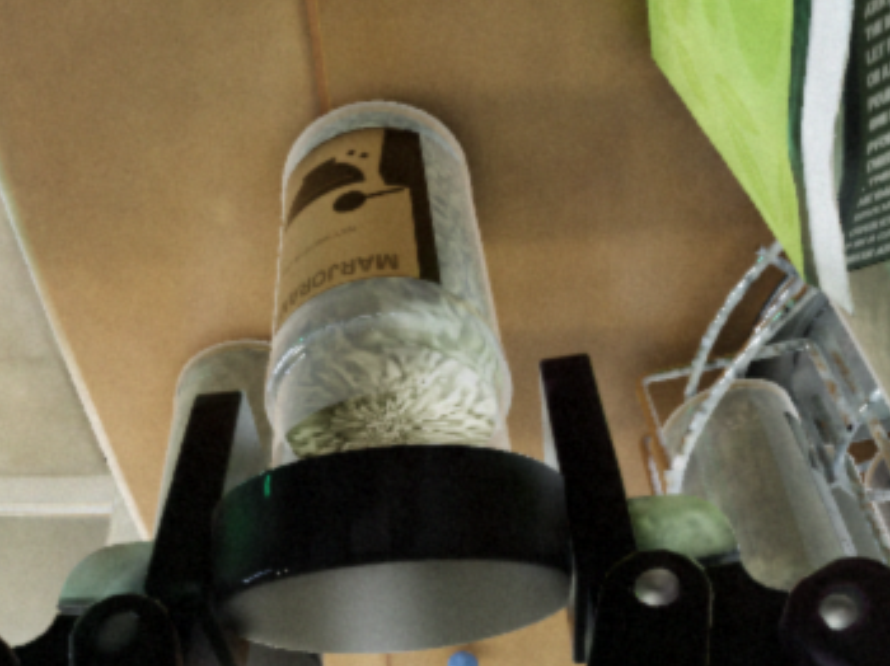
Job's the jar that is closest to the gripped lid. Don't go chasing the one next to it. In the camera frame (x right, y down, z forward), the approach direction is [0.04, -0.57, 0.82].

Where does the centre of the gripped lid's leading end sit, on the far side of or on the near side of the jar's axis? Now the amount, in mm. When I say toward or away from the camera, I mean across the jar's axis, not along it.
25.3 mm to the near side
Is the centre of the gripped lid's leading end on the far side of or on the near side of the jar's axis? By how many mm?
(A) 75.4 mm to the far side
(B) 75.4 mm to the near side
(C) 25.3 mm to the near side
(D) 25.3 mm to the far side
C
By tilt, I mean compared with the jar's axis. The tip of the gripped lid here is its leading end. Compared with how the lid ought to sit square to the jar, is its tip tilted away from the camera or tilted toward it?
Toward it
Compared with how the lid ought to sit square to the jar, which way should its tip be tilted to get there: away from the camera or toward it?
Away from the camera
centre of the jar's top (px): (389, 424)
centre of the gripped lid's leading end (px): (391, 519)
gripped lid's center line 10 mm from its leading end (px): (396, 594)
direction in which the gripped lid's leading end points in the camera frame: [-0.01, -0.75, 0.66]
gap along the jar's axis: 37.7 mm
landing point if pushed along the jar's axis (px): (382, 317)
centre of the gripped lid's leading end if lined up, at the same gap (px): (397, 615)
